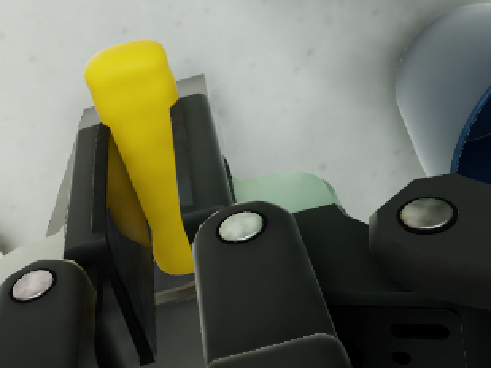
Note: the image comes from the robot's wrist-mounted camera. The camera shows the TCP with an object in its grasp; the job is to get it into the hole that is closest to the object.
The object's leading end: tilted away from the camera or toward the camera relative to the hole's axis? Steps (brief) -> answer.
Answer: If it were straight, the object would be seen about 59° from end-on
It's seen about 51° from end-on
Its back end leans 59 - 51 = 8° toward the camera, so its leading end points away from the camera
Answer: Away
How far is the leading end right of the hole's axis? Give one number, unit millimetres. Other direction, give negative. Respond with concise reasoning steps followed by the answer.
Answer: Leading end at [195, 262], hole at [163, 274]
Gap along the axis ≈ 2.0 mm
Pushed straight in, it lands at [198, 271]
Its miss has a component of 33.6 px right
Scale that way ≈ 5.2 px/mm
Offset = 33.6 / 5.2 = 6.5 mm
Answer: 6.5
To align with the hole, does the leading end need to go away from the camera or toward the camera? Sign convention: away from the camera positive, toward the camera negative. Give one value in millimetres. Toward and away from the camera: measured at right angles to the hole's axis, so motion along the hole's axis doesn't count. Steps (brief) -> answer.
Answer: Leading end at [195, 262], hole at [163, 274]
Gap along the axis ≈ 2.0 mm
Pushed straight in, it lands at [198, 271]
Its miss has a component of 9.4 px toward the camera
Scale that way ≈ 2.74 px/mm
Offset = 9.4 / 2.74 = 3.4 mm
Answer: 3.4
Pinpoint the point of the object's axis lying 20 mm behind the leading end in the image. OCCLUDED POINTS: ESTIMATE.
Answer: [165, 178]
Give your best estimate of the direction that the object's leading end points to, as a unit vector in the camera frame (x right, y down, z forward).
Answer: [0.28, 0.82, 0.50]
